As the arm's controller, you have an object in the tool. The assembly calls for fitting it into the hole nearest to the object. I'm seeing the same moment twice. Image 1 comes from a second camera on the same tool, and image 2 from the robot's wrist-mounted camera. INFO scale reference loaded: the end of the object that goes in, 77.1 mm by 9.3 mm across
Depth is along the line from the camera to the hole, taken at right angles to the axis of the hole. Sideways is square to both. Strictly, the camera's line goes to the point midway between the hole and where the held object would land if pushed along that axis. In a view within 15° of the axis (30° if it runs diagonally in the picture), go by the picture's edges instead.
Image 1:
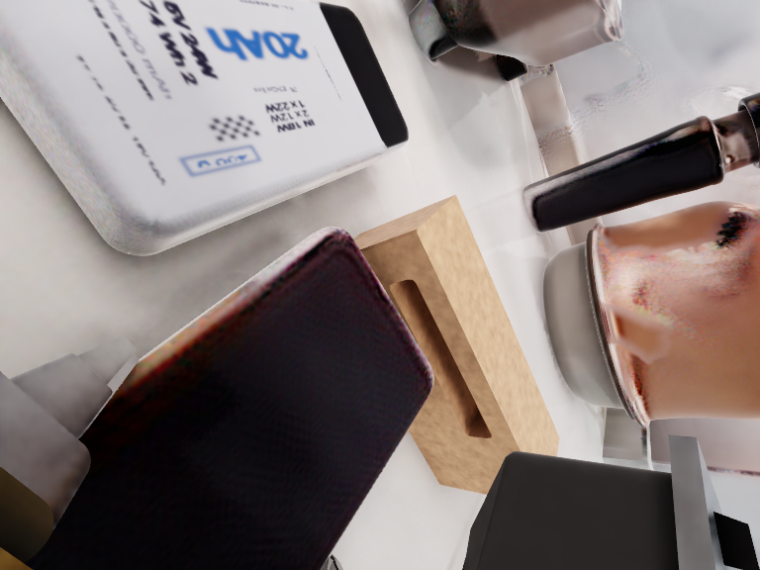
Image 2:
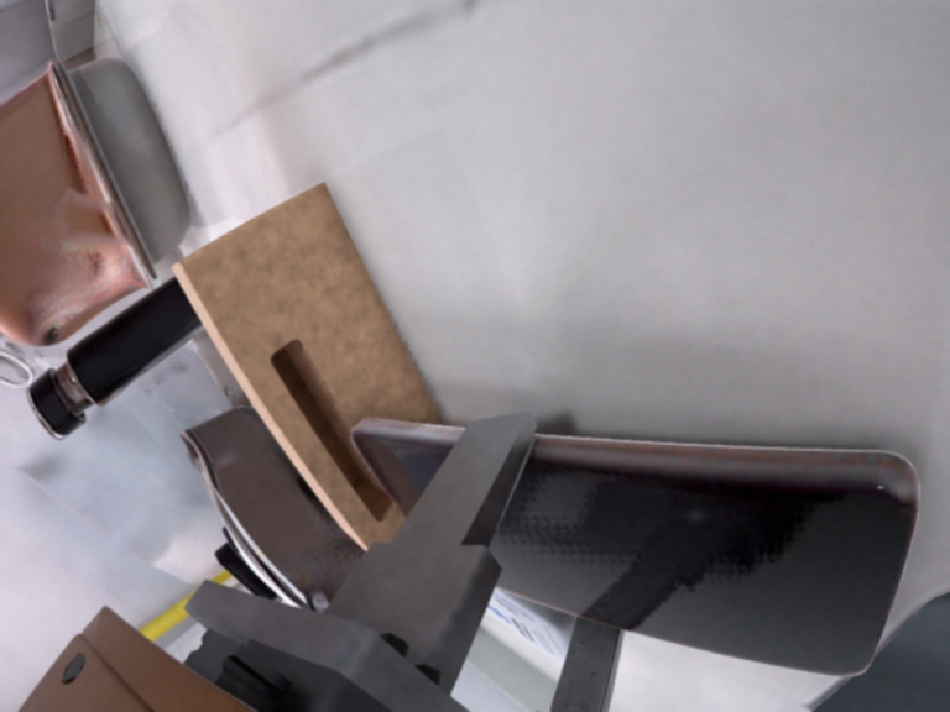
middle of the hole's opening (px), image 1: (443, 365)
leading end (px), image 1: (388, 305)
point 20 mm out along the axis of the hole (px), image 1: (423, 401)
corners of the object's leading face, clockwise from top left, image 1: (333, 231), (347, 226), (436, 370), (421, 369)
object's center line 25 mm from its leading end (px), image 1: (347, 350)
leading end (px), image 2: (401, 498)
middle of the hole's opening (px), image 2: (340, 439)
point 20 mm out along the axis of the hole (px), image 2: (364, 455)
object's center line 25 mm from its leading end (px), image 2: (442, 511)
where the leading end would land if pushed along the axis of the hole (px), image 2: (394, 494)
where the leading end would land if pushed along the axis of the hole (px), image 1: (394, 298)

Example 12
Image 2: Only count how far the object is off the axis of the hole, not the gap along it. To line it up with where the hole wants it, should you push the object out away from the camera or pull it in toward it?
Pull in

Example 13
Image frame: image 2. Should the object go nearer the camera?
Yes

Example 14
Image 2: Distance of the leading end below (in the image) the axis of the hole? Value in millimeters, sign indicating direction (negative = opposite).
5

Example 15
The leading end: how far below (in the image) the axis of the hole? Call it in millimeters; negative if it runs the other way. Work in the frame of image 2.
5

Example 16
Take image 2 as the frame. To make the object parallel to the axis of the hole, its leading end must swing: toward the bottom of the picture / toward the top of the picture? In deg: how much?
10° up

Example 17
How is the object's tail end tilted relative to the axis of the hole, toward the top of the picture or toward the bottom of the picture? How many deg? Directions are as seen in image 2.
10° up
